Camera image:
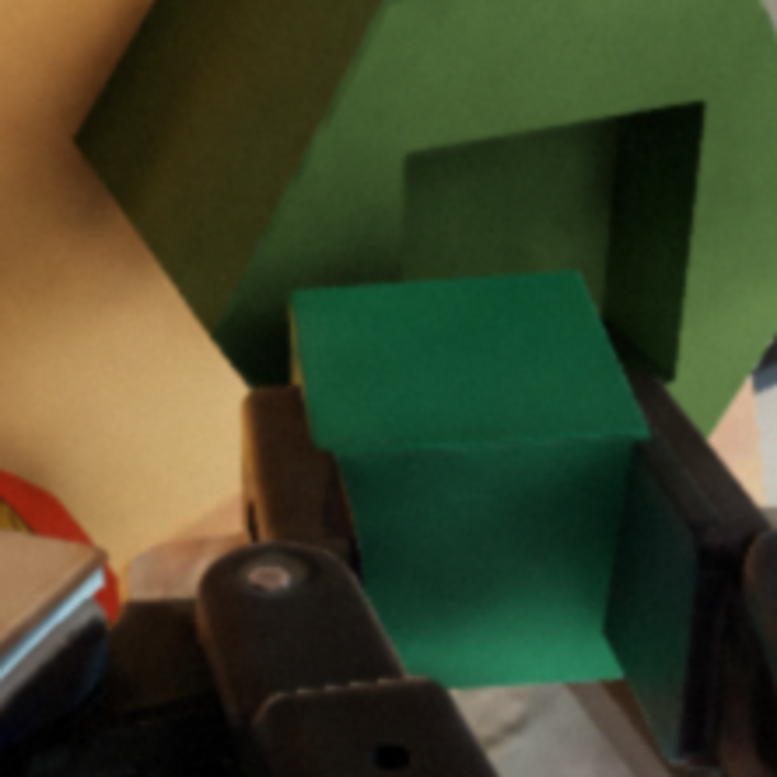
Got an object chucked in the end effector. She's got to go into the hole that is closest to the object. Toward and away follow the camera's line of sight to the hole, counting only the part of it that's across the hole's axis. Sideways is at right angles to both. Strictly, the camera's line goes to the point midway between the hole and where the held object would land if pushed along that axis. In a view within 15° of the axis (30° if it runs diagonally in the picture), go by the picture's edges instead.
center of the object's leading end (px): (431, 398)
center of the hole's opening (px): (548, 275)
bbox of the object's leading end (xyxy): [288, 267, 579, 517]
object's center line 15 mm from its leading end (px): (453, 482)
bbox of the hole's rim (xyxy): [399, 99, 706, 440]
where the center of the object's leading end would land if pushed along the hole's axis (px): (397, 360)
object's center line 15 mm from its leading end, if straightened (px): (493, 470)

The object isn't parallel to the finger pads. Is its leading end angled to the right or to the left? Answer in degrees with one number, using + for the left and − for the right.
-1

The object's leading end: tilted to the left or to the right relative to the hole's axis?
right

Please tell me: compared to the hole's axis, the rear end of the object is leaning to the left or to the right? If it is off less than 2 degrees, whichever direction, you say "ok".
left
